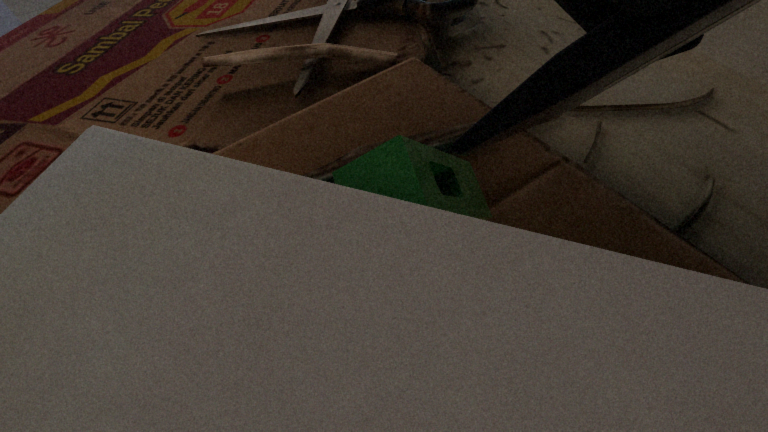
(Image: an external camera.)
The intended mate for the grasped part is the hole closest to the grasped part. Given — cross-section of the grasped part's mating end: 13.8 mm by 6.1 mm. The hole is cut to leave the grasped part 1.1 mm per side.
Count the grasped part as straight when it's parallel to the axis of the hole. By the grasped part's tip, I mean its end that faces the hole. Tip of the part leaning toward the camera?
Yes
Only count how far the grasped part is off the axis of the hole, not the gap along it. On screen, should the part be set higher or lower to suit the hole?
lower
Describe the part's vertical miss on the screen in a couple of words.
Too far up
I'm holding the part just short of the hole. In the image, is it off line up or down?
up
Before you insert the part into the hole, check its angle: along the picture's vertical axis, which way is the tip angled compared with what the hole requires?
Down
